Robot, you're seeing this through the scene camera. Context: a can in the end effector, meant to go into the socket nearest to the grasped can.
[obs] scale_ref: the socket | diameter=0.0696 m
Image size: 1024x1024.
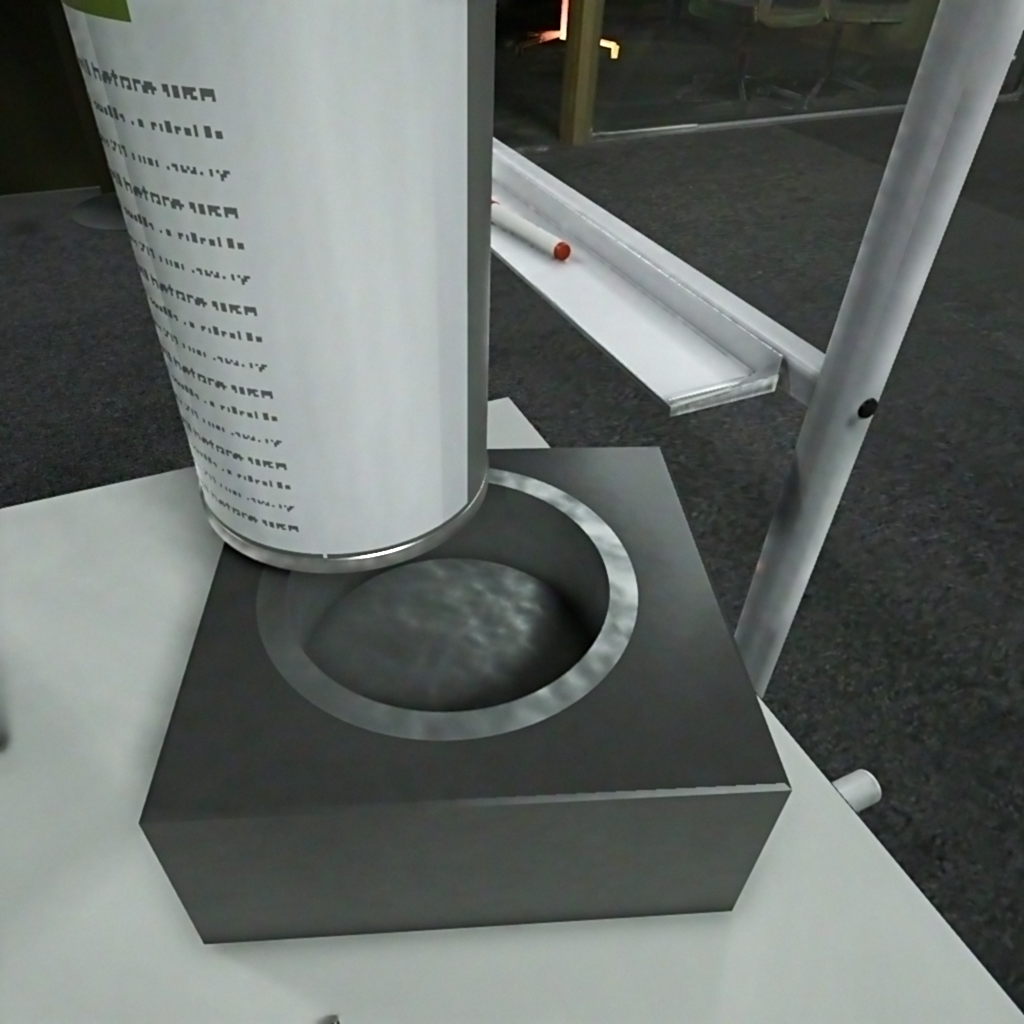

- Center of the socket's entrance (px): (450, 577)
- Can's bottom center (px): (349, 473)
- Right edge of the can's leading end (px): (487, 463)
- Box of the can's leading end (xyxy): [202, 397, 489, 573]
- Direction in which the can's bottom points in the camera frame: [-0.04, 0.75, 0.66]
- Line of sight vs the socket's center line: 45 degrees
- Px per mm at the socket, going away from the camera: 3.3
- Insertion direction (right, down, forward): [-0.03, 0.76, 0.65]

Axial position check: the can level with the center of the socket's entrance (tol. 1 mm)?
No
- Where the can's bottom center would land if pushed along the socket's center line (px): (353, 503)

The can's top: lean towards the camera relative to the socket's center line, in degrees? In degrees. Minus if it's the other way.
1

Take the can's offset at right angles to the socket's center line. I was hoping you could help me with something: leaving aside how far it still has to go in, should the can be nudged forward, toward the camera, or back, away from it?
forward

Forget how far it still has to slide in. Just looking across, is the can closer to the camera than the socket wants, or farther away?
farther away

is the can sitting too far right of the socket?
no

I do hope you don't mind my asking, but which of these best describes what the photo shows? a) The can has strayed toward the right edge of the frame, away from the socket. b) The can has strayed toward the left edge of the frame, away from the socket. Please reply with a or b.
b
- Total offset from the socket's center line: 34.8 mm
